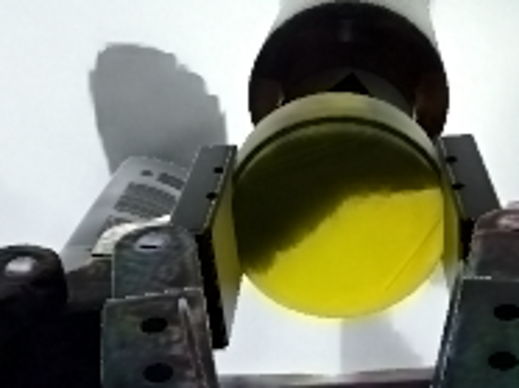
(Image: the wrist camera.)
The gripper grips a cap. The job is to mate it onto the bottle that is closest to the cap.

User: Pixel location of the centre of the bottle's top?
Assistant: (344, 137)
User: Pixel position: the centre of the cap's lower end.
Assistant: (337, 190)
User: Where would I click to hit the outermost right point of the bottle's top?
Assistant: (416, 144)
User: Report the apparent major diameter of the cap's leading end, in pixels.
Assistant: 211 px
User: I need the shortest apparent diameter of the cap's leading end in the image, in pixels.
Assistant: 183 px
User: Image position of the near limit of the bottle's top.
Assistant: (351, 67)
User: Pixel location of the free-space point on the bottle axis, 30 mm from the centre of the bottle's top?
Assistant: (339, 193)
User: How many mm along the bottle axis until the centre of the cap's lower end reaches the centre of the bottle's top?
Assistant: 29 mm
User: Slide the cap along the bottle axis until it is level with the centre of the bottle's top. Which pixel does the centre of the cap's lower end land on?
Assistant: (342, 136)
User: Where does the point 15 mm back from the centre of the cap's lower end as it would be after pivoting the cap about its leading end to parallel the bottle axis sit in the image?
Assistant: (333, 225)
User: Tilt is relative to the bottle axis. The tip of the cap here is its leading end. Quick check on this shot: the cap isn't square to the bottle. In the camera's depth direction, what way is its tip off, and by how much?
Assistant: Toward the camera, 6°
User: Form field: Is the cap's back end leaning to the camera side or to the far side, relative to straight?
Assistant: The back end leans 6° to the far side.
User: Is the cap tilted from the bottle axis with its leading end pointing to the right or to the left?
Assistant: Left
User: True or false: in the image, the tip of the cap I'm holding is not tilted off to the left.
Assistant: False
